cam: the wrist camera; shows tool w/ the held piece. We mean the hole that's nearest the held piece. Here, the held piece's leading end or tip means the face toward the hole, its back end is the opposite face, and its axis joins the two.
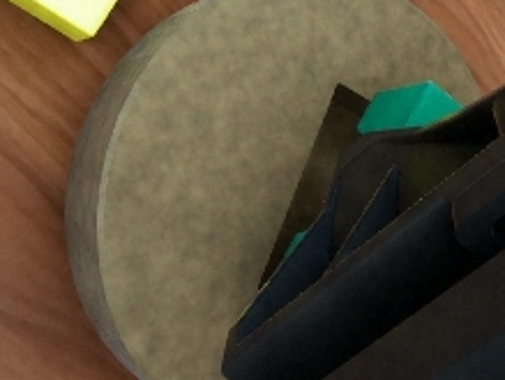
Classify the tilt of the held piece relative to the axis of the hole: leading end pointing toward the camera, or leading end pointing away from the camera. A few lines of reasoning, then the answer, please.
If it were straight, the held piece would be seen about 37° from end-on
It's seen about 29° from end-on
Its back end leans 37 - 29 = 8° toward the camera, so its leading end points away from the camera
Answer: Away
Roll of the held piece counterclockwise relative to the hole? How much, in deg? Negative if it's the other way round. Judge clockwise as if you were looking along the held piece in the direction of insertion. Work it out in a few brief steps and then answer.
Across its leading end, its midline runs from (313, 301) to (411, 118)
Matched to the hole, that would run from (327, 308) to (399, 110)
So it's rolled about 9° clockwise
Answer: -9
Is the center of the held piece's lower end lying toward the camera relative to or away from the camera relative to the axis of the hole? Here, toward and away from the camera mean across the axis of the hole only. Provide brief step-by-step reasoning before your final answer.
Leading end at (365, 204), hole at (341, 200)
Gap along the axis ≈ 7.2 mm
Pushed straight in, it lands at (350, 202)
Its miss has a component of 9.3 px away from the camera
Scale that way ≈ 2.78 px/mm
Offset = 9.3 / 2.78 = 3.3 mm
Answer: Away
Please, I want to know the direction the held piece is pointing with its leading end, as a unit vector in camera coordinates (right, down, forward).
[-0.52, 0.10, 0.85]
